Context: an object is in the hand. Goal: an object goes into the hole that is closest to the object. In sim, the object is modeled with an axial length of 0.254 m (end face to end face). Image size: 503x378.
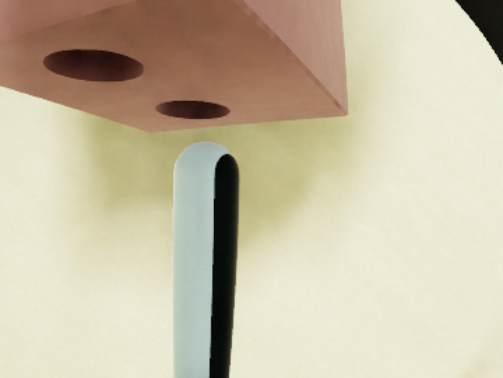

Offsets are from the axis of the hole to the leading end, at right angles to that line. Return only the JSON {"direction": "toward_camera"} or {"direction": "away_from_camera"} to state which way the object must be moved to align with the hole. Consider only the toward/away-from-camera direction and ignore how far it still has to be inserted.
{"direction": "away_from_camera"}
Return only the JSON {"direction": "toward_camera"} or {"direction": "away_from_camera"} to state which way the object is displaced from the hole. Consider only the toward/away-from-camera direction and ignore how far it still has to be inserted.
{"direction": "toward_camera"}
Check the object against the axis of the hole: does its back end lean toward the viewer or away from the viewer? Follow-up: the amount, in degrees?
Toward, 5°
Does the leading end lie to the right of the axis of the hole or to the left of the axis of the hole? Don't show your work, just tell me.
Right
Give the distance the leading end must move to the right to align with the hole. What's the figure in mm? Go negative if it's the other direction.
-3.2
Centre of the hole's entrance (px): (192, 110)
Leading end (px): (207, 142)
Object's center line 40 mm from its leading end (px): (199, 333)
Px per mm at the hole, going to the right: 4.5
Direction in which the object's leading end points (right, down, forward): [0.04, -0.99, 0.15]
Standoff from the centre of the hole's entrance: 7.8 mm
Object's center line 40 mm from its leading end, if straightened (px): (202, 331)
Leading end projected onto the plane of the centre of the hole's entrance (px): (207, 107)
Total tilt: 5°
